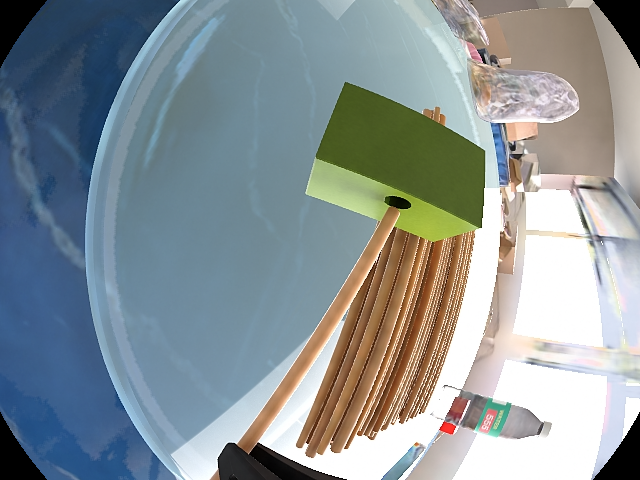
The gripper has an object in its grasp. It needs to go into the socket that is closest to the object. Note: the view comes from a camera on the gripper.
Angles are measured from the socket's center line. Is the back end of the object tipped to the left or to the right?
left
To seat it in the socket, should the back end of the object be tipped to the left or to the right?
right
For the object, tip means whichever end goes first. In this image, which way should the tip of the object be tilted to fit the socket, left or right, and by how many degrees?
Left, 14 degrees
